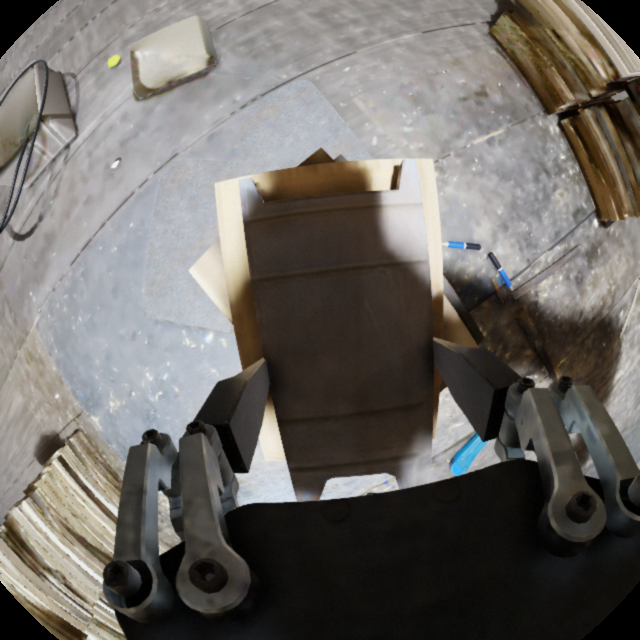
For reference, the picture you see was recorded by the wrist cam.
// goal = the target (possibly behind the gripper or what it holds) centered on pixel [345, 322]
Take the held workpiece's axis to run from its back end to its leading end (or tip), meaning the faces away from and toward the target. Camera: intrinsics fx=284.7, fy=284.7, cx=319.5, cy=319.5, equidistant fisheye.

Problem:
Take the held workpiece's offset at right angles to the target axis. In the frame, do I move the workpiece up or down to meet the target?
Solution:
up
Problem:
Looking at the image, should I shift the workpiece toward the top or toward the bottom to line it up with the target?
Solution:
Shift it toward the top of the image.
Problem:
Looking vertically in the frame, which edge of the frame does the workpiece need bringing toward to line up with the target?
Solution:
The top edge
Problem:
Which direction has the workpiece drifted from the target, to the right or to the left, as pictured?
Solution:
It has drifted to the right.
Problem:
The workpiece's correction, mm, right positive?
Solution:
-2.5 mm
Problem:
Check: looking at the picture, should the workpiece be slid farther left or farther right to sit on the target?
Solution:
Farther left
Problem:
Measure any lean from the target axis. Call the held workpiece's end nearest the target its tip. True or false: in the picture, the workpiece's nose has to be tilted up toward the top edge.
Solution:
True
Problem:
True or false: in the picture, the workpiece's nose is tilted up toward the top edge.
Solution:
False
